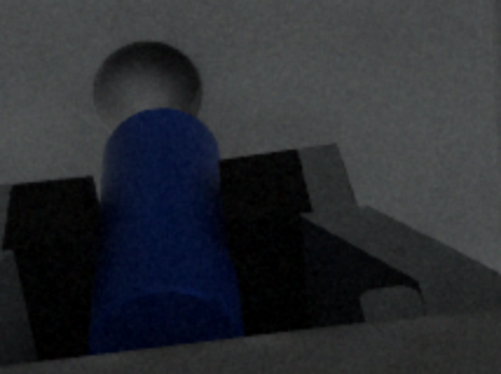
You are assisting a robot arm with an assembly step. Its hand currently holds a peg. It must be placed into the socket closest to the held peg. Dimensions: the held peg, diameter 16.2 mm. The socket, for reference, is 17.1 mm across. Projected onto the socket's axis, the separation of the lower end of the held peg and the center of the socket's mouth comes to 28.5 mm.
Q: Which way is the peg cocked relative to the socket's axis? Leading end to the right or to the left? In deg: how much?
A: Right, 0.7°
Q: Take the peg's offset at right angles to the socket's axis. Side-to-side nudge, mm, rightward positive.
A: -1.7 mm
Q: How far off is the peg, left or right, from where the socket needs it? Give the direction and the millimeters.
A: 1.7 mm right
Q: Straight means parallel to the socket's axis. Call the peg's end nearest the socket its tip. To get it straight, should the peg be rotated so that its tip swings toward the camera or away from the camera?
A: Away from the camera
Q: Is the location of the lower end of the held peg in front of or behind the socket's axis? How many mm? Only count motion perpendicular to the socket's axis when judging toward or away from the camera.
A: Behind, 0.3 mm
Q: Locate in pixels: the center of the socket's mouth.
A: (147, 94)
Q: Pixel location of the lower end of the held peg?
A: (162, 161)
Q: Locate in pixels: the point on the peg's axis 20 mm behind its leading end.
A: (163, 227)
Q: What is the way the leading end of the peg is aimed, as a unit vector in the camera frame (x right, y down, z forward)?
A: [-0.03, -0.40, 0.91]
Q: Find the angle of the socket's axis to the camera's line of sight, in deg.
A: 18.5°
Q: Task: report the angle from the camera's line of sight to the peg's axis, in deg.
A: 24.0°
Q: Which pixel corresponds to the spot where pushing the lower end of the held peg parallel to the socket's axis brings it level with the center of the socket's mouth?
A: (158, 95)
